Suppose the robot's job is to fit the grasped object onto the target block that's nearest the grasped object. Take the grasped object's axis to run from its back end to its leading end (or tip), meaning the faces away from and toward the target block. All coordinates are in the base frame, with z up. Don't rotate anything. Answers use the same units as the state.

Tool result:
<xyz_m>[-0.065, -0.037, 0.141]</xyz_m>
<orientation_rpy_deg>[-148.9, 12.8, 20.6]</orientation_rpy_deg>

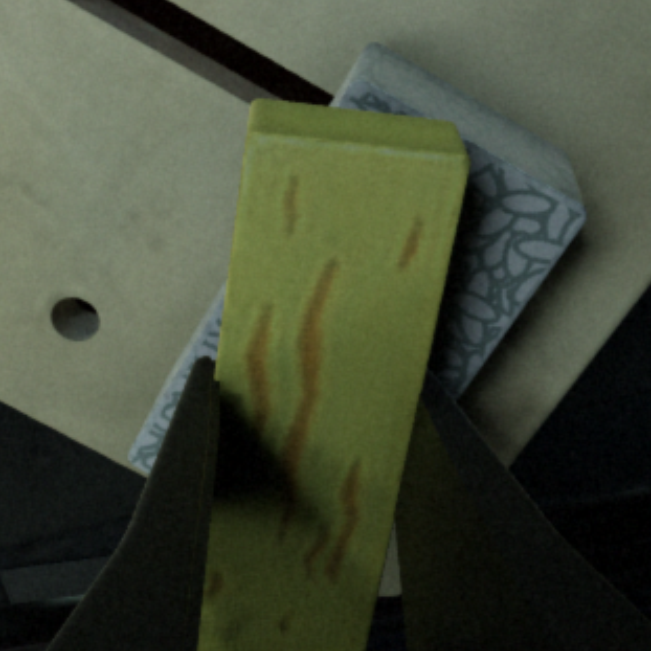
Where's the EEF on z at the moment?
0.141

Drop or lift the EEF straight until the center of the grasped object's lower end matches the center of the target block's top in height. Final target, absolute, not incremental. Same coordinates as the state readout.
[-0.065, -0.037, 0.134]
